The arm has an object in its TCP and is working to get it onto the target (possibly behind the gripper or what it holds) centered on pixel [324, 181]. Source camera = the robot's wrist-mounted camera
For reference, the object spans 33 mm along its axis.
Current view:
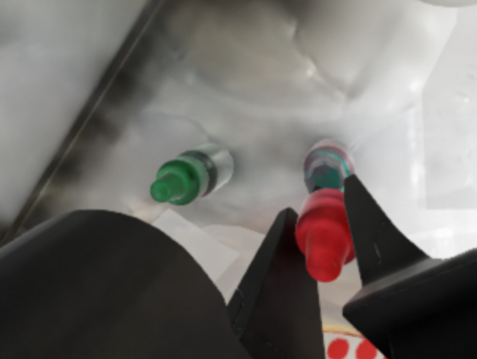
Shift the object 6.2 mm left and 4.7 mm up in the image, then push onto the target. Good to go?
No. Tilt the object's rear end 9.0 degrees up in the image, pivoting on its leading end. Then make that move, and push it straight on.

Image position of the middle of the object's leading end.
x=332, y=216

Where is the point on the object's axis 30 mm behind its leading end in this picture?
x=320, y=264

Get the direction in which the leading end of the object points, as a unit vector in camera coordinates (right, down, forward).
[0.10, -0.36, 0.93]

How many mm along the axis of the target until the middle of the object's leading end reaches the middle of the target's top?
Unclear when looking along the axis: probably 32 to 51 mm. A look from the side would settle it.

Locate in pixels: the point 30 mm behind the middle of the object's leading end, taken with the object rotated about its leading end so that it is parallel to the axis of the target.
x=322, y=248

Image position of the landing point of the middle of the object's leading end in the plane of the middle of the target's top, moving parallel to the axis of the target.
x=339, y=192
